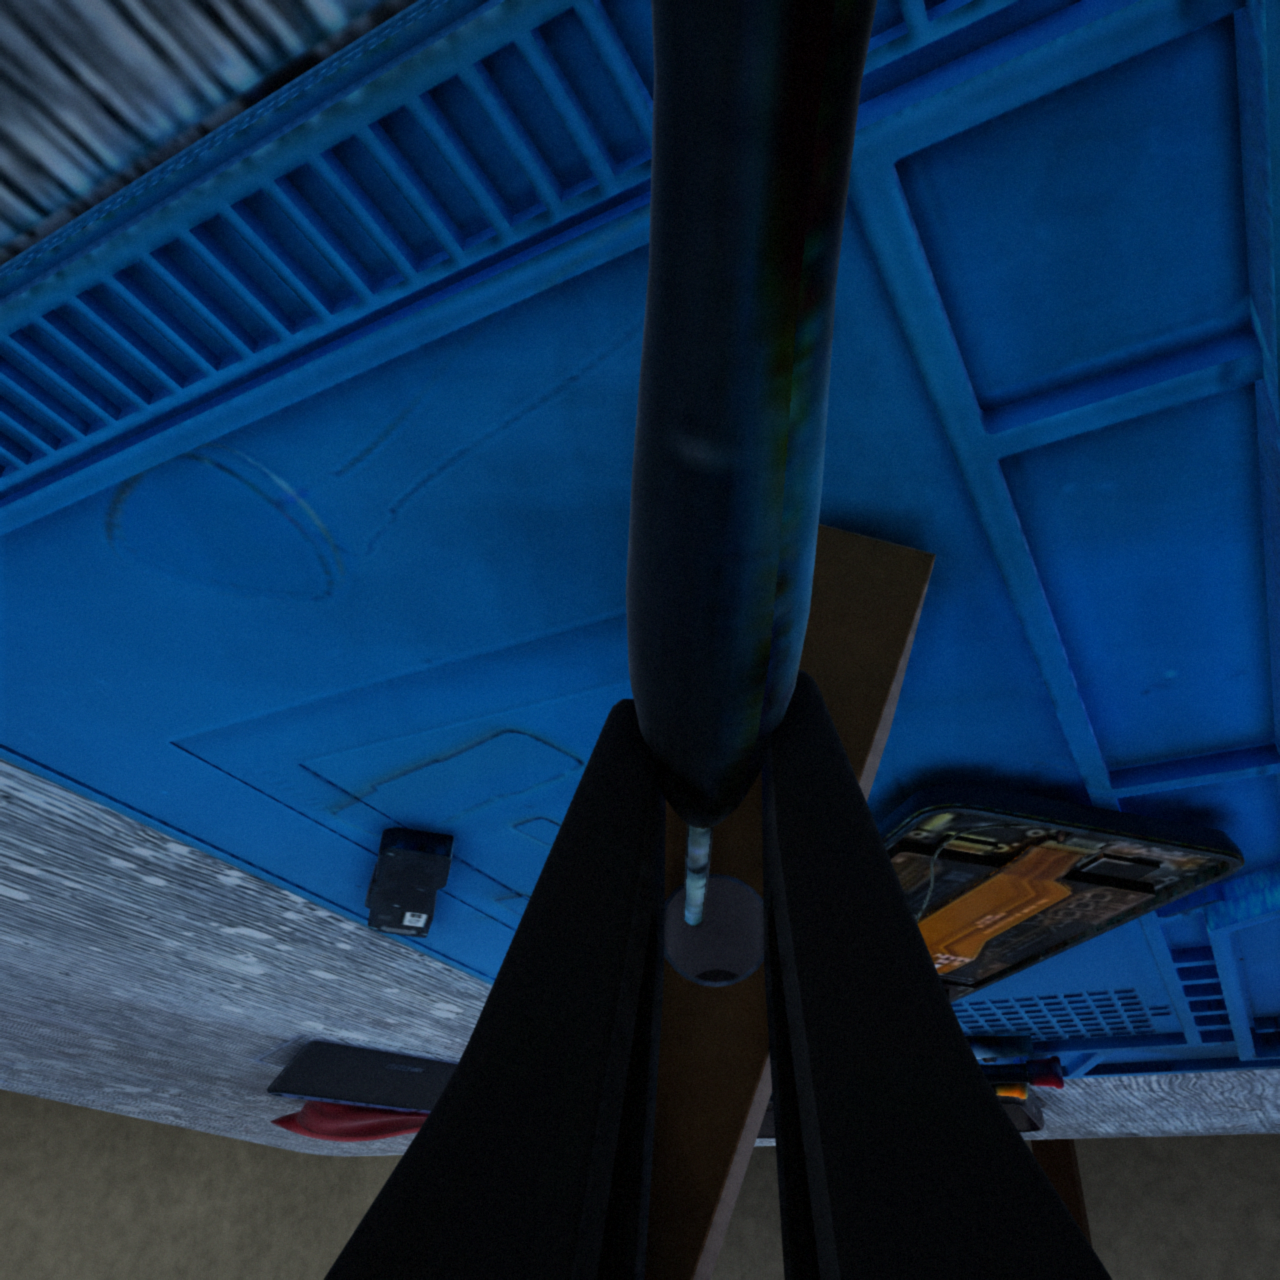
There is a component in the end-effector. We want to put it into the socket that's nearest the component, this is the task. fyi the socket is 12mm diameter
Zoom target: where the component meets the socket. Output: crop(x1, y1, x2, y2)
crop(540, 780, 820, 1060)
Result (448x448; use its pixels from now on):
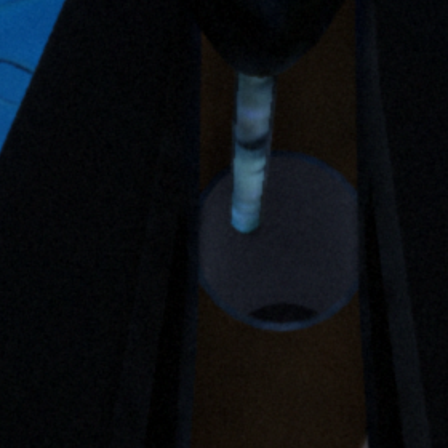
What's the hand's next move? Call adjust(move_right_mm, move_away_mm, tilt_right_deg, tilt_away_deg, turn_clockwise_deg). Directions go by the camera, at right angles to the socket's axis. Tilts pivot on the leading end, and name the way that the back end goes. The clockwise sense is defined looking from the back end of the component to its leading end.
adjust(2.4, -0.5, -3, 2, 0)
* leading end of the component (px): (244, 228)
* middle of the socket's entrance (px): (279, 237)
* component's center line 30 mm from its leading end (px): (257, 64)
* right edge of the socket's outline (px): (364, 232)
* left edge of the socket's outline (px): (195, 242)
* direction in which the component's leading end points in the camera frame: [0.02, 0.54, 0.84]
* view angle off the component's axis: 17°
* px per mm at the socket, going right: 13.9
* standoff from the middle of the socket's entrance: 0.9 mm
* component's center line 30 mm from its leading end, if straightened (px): (227, 50)
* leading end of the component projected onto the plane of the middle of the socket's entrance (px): (245, 232)
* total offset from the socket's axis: 2.5 mm
